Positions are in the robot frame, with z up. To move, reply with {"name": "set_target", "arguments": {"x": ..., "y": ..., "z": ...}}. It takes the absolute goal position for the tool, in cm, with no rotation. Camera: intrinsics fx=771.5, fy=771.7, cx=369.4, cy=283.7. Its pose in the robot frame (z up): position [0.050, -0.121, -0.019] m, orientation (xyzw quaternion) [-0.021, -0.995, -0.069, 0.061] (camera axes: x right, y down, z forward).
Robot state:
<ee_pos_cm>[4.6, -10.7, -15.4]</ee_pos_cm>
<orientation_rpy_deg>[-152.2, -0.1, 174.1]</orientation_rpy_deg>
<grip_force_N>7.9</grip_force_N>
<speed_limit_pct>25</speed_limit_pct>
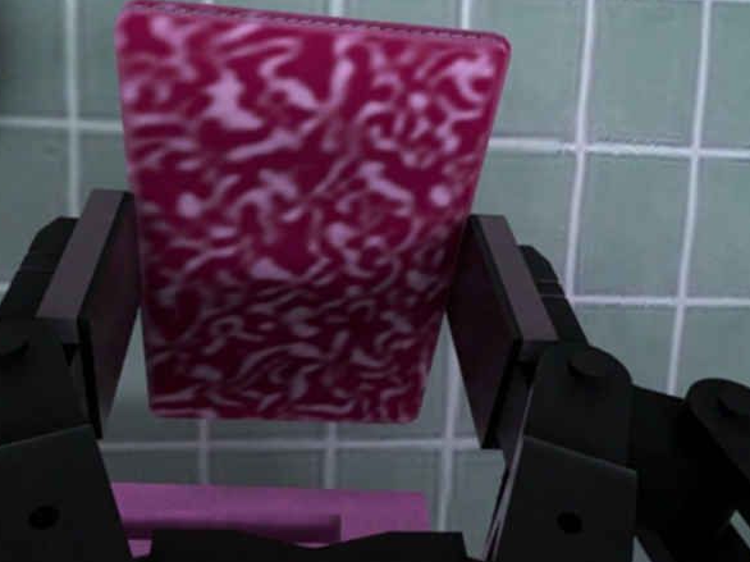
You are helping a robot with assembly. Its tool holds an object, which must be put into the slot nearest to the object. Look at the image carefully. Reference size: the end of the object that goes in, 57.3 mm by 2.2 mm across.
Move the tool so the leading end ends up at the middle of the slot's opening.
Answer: {"name": "set_target", "arguments": {"x": 6.5, "y": -7.8, "z": -16.6}}
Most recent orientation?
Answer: [-152.2, -0.1, 174.1]
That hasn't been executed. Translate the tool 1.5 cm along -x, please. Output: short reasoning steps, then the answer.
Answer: Now at [4.6, -10.7, -15.4]
Move by [-1.5, 0.0, 0.0]
x: 4.6 - 1.5 = 3.1
y: -10.7 + 0.0 = -10.7
z: -15.4 + 0.0 = -15.4
Answer: {"name": "set_target", "arguments": {"x": 3.1, "y": -10.7, "z": -15.4}}
